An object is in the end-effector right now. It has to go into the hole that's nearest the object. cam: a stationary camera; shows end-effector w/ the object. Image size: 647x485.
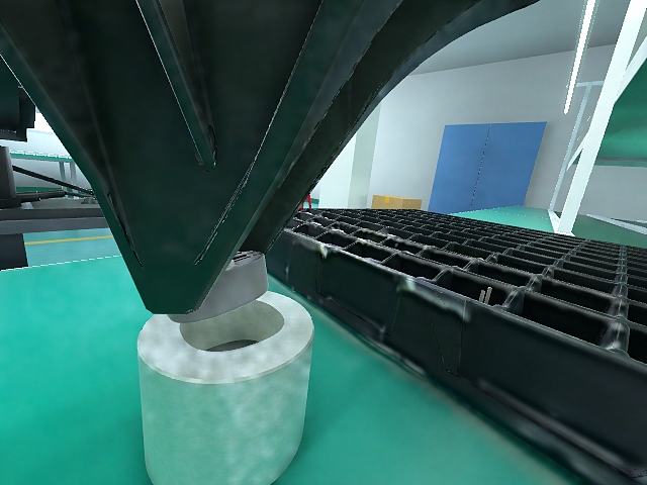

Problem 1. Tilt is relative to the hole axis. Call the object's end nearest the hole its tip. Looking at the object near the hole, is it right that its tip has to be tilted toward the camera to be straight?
No
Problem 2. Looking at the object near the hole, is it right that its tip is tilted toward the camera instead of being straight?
Yes
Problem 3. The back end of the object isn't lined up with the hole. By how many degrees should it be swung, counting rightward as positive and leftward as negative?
+14°
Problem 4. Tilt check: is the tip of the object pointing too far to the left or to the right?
right
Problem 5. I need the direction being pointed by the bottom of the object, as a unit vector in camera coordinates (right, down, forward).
[0.17, 0.97, 0.19]
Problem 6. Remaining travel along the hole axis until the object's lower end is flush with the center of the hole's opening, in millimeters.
7 mm
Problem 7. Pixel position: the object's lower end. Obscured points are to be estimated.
[221, 300]
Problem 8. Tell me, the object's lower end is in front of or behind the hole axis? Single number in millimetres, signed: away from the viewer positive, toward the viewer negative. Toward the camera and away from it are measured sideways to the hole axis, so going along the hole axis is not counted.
-1
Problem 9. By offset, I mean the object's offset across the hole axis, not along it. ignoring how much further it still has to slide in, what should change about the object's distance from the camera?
make it farther
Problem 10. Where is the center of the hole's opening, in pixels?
[234, 321]
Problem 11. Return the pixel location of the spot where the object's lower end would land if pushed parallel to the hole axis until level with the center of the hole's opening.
[220, 324]
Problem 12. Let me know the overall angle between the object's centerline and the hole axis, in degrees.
16
